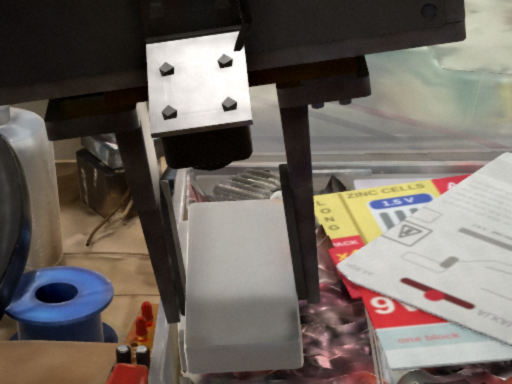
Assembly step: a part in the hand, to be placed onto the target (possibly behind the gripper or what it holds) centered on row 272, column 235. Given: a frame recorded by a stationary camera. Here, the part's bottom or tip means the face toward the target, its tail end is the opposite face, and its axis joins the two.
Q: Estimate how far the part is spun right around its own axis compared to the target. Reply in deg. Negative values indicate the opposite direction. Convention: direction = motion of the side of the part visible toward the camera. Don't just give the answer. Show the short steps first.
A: Across its bottom, its midline runs from (189, 294) to (297, 290)
Matched to the target, that would run from (189, 295) to (297, 289)
So it's rolled about 1° left
Answer: -1
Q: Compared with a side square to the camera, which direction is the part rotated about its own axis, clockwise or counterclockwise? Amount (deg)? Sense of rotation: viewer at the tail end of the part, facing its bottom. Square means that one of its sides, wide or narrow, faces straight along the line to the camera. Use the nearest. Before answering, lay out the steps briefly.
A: Across its bottom, its midline runs from (189, 294) to (297, 290)
Square to the camera, that would run from (189, 295) to (297, 289)
So it's rolled about 1° clockwise
Answer: clockwise, 1°
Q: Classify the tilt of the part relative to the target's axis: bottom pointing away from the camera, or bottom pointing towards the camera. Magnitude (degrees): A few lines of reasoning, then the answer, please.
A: Bottom at (243, 292)
10 mm back along its center line: (242, 267)
If it were straight, that would be at (242, 266)
The difference has a component of 1.0 px towards the camera
At about 1.55 px/mm, that's 1.0 / 1.55 = 0.6 mm
Its tail end leans asin(0.6 / 10) = 3° that way, so its bottom points away from the camera
Answer: away, 3°
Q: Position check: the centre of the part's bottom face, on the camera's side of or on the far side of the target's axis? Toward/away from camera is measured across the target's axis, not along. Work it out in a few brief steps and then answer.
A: Bottom at (243, 292), target at (235, 272)
Gap along the axis ≈ 9.7 mm
Pushed straight on, it lands at (244, 317)
Its miss has a component of 45.9 px towards the camera
Scale that way ≈ 1.53 px/mm
Offset = 45.9 / 1.53 = 30.0 mm
Answer: camera's side
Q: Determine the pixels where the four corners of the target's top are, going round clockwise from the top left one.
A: (176, 218), (288, 212), (304, 335), (174, 341)
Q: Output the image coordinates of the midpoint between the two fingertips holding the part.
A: (243, 298)
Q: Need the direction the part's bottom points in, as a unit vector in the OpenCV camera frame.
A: [0.04, 0.86, 0.51]
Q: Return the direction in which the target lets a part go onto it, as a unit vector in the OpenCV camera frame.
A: [0.03, 0.89, 0.46]
